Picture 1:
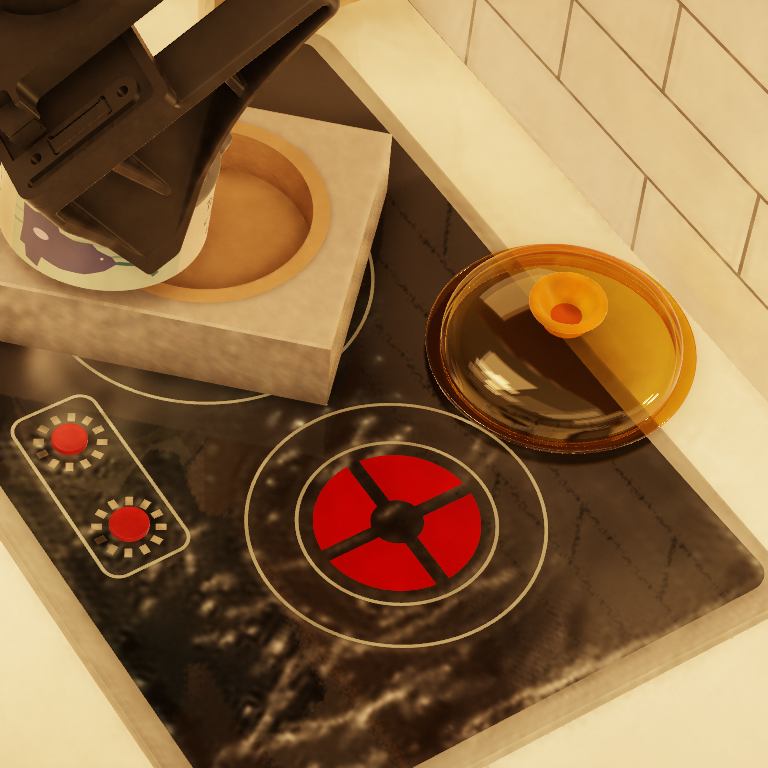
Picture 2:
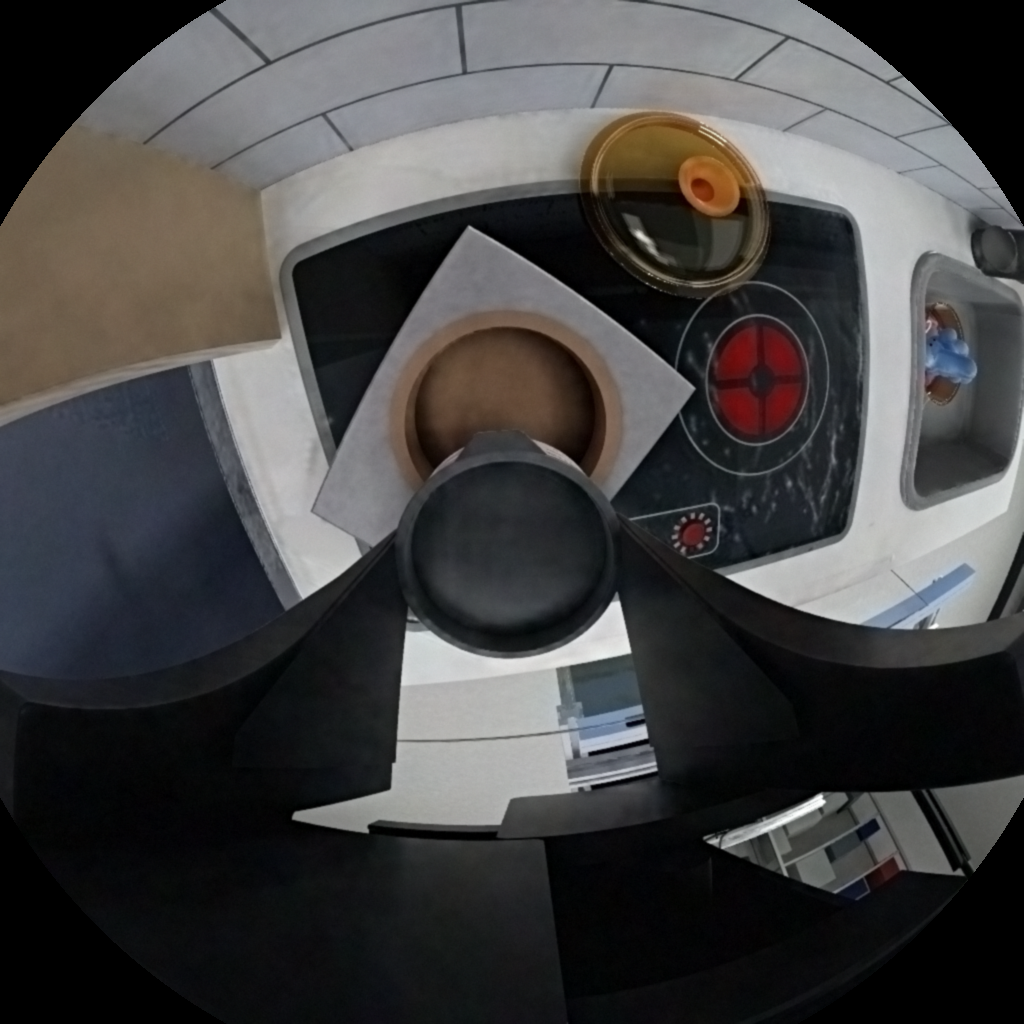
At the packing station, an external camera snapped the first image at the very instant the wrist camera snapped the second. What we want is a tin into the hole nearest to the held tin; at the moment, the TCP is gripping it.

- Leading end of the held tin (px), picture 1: (103, 215)
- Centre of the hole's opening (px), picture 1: (204, 207)
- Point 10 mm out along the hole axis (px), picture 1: (204, 185)
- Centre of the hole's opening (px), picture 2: (505, 429)
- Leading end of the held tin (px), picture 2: (508, 530)
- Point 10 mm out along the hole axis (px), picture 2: (506, 437)
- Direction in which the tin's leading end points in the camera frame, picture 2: [-0.02, -0.32, 0.95]
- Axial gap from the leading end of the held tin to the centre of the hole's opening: 9 mm
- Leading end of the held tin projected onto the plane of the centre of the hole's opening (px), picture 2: (507, 519)
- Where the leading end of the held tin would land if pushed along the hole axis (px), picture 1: (103, 234)

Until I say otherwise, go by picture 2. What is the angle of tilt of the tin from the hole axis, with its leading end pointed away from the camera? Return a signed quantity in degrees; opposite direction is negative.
+7

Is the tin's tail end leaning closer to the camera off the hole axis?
Yes

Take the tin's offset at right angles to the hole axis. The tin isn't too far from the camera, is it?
Yes, it is.

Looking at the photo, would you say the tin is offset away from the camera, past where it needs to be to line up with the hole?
Yes

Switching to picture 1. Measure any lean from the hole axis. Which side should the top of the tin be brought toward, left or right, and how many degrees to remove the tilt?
Left, 6°

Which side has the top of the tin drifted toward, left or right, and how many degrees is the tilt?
Right, 6°
